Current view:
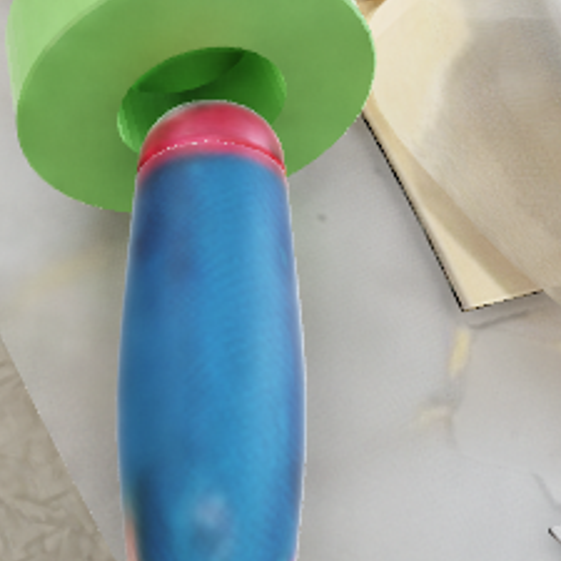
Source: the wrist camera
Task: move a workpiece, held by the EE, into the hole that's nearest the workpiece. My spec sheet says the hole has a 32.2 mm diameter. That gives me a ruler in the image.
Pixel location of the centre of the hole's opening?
(203, 109)

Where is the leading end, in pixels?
(211, 131)

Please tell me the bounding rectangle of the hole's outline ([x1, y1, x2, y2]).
[117, 47, 285, 162]

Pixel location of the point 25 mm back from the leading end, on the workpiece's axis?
(211, 248)

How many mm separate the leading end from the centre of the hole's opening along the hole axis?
6.1 mm

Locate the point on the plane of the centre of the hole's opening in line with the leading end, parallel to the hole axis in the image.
(203, 108)

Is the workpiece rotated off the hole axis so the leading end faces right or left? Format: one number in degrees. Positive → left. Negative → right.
-14.4

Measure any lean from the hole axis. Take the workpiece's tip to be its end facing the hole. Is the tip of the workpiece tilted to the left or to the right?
The tip is tilted to the right.
